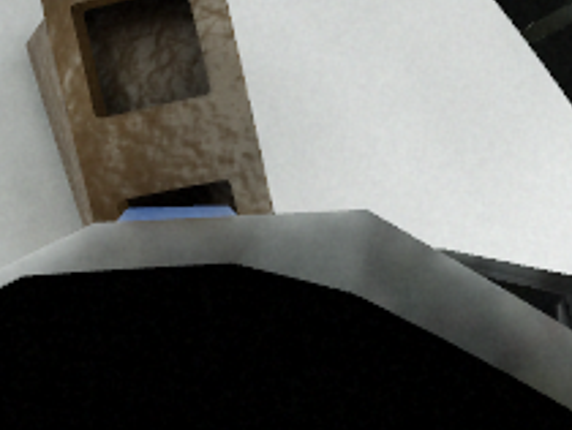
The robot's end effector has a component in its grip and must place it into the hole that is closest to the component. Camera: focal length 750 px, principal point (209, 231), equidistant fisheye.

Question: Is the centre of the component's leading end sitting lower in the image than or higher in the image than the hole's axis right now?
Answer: lower
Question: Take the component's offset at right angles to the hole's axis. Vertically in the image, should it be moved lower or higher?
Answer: Higher
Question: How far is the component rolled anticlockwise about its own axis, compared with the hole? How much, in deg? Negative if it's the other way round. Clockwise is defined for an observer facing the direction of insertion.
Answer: -10.3
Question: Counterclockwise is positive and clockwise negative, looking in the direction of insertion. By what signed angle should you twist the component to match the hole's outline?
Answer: +10.3°
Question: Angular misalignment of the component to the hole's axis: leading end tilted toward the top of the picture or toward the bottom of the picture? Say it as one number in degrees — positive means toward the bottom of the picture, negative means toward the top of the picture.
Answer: 5.3
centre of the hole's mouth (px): (185, 246)
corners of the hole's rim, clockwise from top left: (115, 201), (230, 176), (255, 290), (143, 312)
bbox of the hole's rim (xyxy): [115, 176, 255, 312]
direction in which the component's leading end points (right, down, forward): [-0.03, -0.10, 0.99]
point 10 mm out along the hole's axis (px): (183, 253)
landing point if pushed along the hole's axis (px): (184, 251)
